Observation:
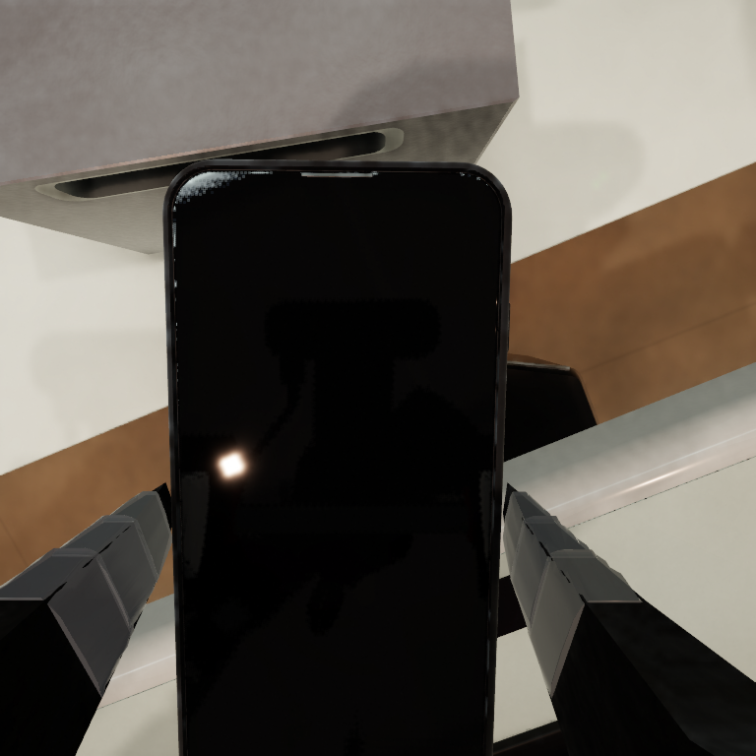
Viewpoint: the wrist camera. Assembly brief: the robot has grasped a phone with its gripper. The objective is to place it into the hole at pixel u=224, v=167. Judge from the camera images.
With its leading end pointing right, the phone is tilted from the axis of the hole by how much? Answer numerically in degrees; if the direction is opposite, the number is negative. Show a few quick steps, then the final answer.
Leading end at (338, 165)
50 mm back along its center line: (338, 378)
If it were straight, that would be at (371, 374)
The difference has a component of 34.2 px left
At about 4.04 px/mm, that's 34.2 / 4.04 = 8.5 mm
Its back end leans asin(8.5 / 50) = 10° that way, so its leading end points right
Final answer: 10
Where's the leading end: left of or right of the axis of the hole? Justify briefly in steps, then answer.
Leading end at (338, 165), hole at (224, 167)
Gap along the axis ≈ 6.6 mm
Pushed straight in, it lands at (334, 135)
Its miss has a component of 114.2 px right
Scale that way ≈ 4.19 px/mm
Offset = 114.2 / 4.19 = 27.3 mm
Final answer: Right
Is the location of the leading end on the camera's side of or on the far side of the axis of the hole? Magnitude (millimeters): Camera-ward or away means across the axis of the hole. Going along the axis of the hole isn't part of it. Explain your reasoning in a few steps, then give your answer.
Leading end at (338, 165), hole at (224, 167)
Gap along the axis ≈ 6.6 mm
Pushed straight in, it lands at (334, 135)
Its miss has a component of 21.5 px towards the camera
Scale that way ≈ 1.65 px/mm
Offset = 21.5 / 1.65 = 13.0 mm
Final answer: Camera's side, 13.0 mm
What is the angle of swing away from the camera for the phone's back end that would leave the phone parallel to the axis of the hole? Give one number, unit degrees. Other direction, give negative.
2
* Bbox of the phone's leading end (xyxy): [187, 154, 486, 174]
